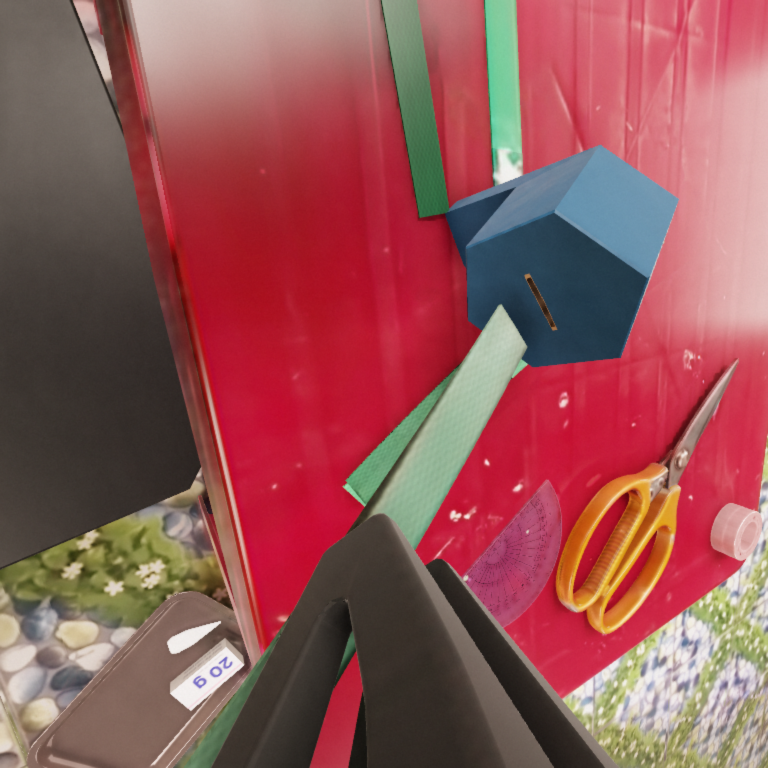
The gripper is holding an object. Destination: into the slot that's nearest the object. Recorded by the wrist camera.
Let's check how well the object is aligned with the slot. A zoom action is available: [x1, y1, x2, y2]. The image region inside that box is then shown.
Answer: [310, 220, 630, 540]
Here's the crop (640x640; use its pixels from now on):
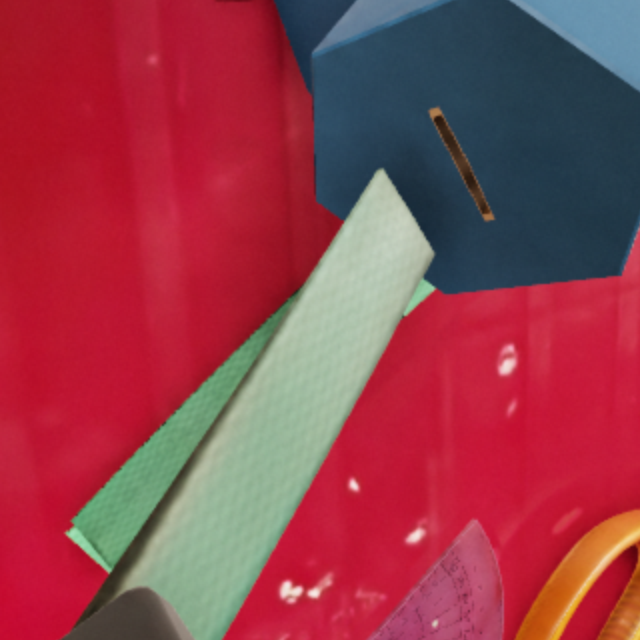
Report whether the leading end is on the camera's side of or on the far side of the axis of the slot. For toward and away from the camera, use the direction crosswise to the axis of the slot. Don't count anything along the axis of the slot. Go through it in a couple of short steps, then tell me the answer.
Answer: Leading end at (409, 210), slot at (463, 166)
Gap along the axis ≈ 10.6 mm
Pushed straight in, it lands at (436, 166)
Its miss has a component of 12.2 px away from the camera
Scale that way ≈ 5.64 px/mm
Offset = 12.2 / 5.64 = 2.2 mm
Answer: Far side
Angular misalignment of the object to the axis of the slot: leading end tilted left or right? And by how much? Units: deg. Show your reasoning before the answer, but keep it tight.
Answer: Leading end at (409, 210)
50 mm back along its center line: (232, 488)
If it were straight, that would be at (237, 492)
The difference has a component of 6.0 px left
At about 9.36 px/mm, that's 6.0 / 9.36 = 0.6 mm
Its back end leans asin(0.6 / 50) = 1° that way, so its leading end points right
Answer: Right, 1 deg
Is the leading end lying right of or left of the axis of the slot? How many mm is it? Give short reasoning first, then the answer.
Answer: Leading end at (409, 210), slot at (463, 166)
Gap along the axis ≈ 10.6 mm
Pushed straight in, it lands at (436, 166)
Its miss has a component of 23.1 px left
Scale that way ≈ 7.11 px/mm
Offset = 23.1 / 7.11 = 3.2 mm
Answer: Left, 3.2 mm
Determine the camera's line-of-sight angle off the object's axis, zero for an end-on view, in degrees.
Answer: 44 deg
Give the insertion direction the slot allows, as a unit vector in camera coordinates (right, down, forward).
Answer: [0.53, -0.68, 0.50]
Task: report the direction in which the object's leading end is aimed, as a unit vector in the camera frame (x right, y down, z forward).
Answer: [0.55, -0.68, 0.49]
